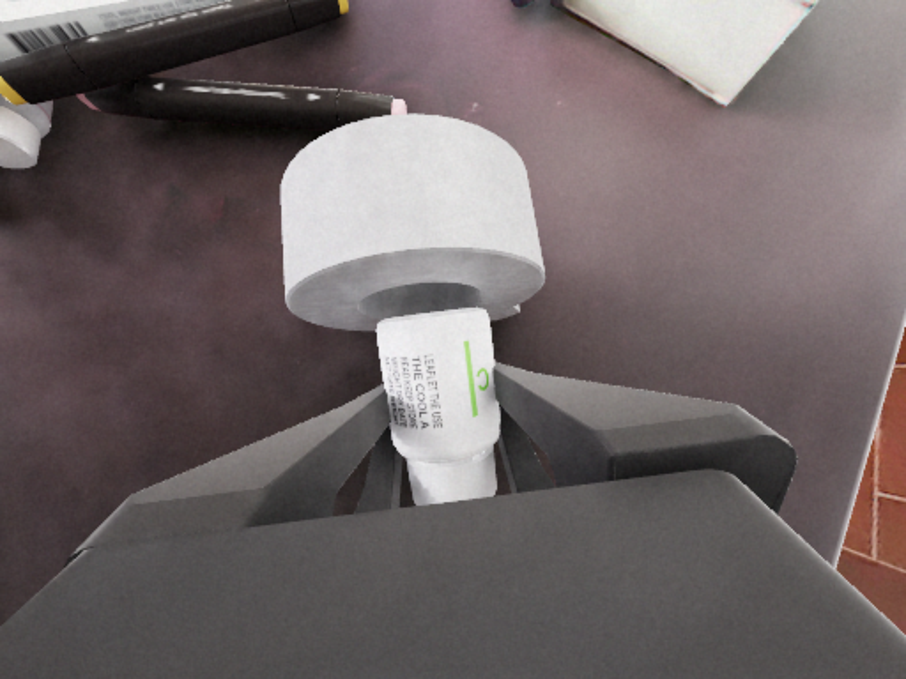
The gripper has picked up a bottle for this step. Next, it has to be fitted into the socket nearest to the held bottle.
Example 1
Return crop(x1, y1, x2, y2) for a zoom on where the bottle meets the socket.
crop(290, 140, 670, 520)
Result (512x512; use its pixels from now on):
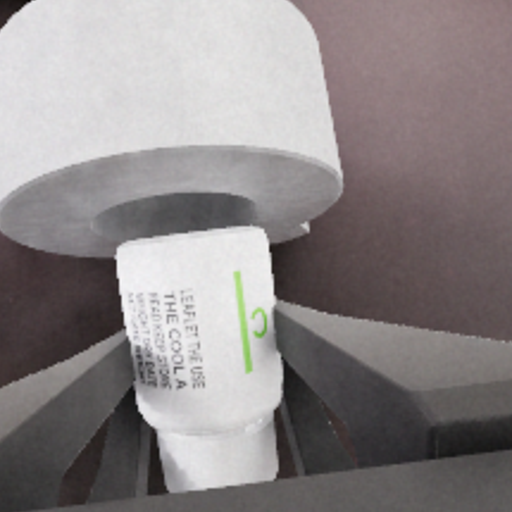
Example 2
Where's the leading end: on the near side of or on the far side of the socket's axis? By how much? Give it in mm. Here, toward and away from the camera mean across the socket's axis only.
near side, 6.9 mm
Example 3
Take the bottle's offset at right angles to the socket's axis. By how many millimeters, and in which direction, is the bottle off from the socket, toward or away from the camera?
6.9 mm toward the camera
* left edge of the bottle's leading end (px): (116,242)
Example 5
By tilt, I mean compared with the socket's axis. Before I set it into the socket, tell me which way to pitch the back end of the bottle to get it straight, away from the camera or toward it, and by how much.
Toward the camera by 15.2°
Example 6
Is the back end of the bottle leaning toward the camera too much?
No
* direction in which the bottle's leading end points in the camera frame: [-0.12, -0.99, -0.10]
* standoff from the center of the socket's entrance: 5.1 mm
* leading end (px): (190,233)
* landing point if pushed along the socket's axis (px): (187,211)
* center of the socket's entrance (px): (176,221)
